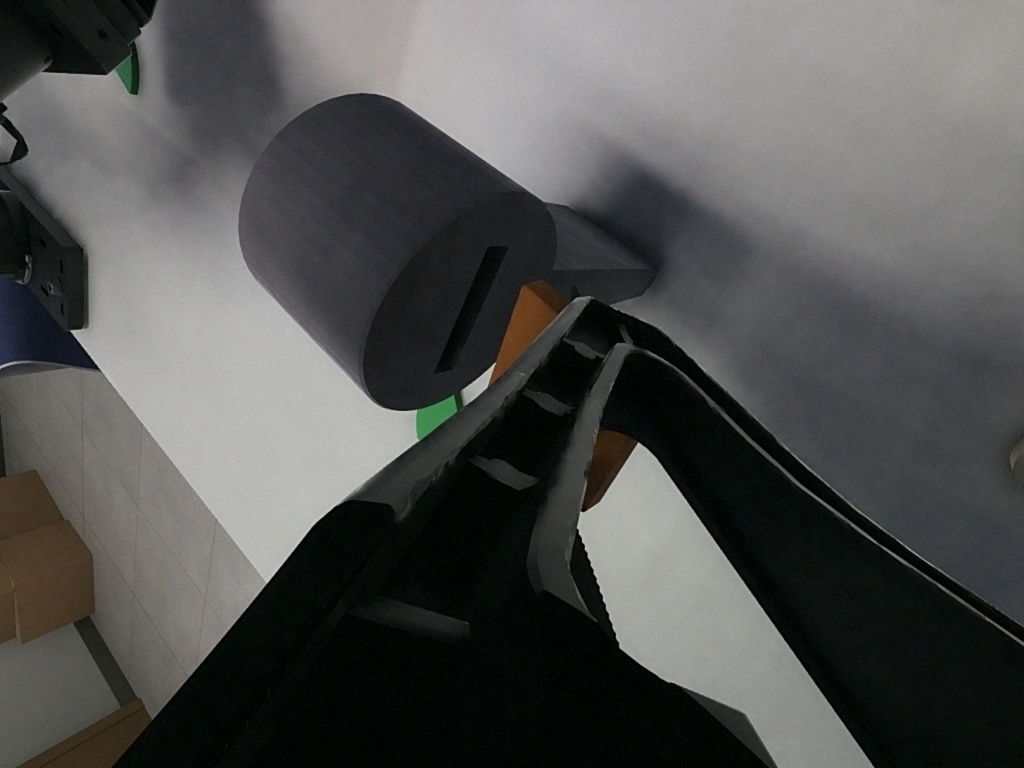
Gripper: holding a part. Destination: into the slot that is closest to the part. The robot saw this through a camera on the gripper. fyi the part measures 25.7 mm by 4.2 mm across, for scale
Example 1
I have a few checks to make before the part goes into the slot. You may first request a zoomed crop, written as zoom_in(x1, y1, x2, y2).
zoom_in(240, 100, 710, 570)
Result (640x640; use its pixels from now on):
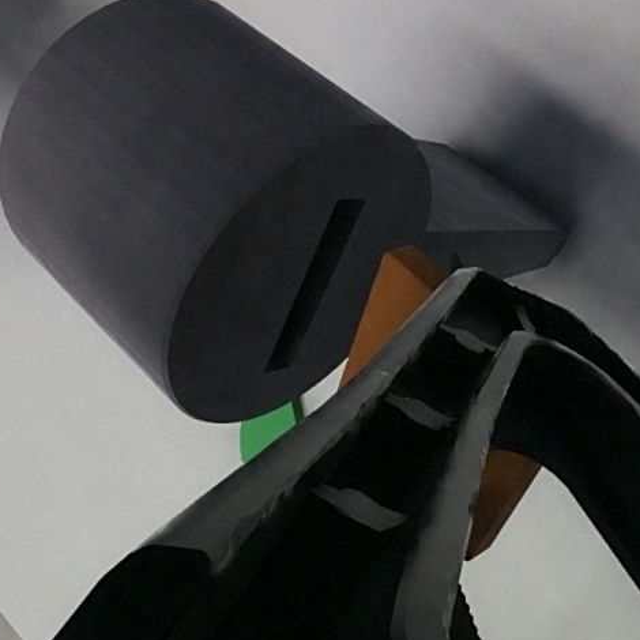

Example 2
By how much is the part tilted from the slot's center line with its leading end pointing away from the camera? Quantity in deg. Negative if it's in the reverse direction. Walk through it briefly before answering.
If it were straight, the part would be seen about 65° from end-on
It's seen about 62° from end-on
Its tail end leans 65 - 62 = 3° toward the camera, so its leading end points away from the camera
Answer: 3

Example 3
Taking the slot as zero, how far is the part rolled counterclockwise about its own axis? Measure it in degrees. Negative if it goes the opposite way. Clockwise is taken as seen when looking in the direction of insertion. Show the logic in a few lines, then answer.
Across its leading end, its midline runs from (339, 410) to (397, 245)
Matched to the slot, that would run from (324, 415) to (413, 242)
So it's rolled about 12° counterclockwise
Answer: 12

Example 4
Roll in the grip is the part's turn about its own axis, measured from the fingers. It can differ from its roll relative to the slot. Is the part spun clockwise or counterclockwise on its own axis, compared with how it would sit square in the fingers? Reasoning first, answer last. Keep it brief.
Across its leading end, its midline runs from (339, 410) to (397, 245)
Square in the fingers, that would run from (324, 415) to (413, 242)
So it's rolled about 11° counterclockwise
Answer: Counterclockwise

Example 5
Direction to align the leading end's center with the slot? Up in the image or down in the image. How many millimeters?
Down, 0.1 mm

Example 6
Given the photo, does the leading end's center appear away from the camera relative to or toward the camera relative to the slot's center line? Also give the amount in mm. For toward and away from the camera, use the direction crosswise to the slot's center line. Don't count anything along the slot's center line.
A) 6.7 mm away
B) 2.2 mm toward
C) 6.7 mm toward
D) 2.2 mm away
C

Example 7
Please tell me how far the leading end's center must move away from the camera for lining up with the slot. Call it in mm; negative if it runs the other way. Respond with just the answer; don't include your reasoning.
6.7

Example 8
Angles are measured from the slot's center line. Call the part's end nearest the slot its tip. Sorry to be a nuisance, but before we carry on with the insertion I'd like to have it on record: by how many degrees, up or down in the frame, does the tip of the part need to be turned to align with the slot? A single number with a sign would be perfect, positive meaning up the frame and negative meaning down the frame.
-3°

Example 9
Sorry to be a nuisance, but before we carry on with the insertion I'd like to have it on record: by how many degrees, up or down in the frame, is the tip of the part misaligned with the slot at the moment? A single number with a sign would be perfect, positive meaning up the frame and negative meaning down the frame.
+3°

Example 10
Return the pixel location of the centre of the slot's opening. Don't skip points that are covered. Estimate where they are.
(312, 290)

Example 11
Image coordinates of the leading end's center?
(365, 335)

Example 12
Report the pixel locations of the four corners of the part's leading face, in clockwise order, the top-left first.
(383, 249), (411, 241), (351, 405), (326, 415)

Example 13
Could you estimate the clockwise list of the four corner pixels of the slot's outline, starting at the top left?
(337, 199), (366, 198), (291, 366), (262, 374)

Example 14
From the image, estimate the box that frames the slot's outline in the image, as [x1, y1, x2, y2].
[262, 198, 366, 374]

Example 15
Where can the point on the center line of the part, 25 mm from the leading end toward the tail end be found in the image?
(518, 483)

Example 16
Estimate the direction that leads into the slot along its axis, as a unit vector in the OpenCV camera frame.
[-0.69, -0.62, 0.37]

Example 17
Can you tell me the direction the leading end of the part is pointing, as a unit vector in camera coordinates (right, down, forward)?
[-0.64, -0.64, 0.43]

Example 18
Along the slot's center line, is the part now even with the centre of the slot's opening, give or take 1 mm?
No

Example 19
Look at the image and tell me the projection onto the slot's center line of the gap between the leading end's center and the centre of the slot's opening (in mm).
13.2 mm

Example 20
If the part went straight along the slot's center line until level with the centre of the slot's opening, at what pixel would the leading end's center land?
(292, 272)

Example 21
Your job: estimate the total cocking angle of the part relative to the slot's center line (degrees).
5°
